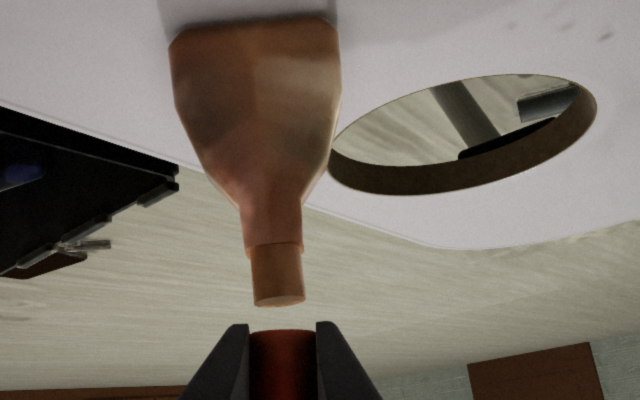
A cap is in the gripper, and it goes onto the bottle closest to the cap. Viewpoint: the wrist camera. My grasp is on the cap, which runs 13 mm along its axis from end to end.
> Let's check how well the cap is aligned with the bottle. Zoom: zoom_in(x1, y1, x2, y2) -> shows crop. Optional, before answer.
zoom_in(230, 250, 380, 400)
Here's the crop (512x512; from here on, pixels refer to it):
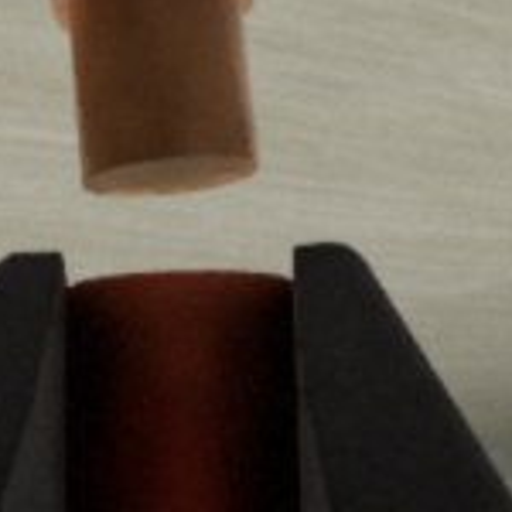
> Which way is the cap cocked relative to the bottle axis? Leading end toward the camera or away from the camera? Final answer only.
toward
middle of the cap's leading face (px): [180, 280]
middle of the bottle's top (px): [171, 176]
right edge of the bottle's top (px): [261, 166]
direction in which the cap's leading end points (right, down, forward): [-0.03, -0.95, 0.30]
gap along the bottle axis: 0.005 m
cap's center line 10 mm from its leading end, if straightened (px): [200, 484]
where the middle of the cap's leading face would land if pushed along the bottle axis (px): [170, 175]
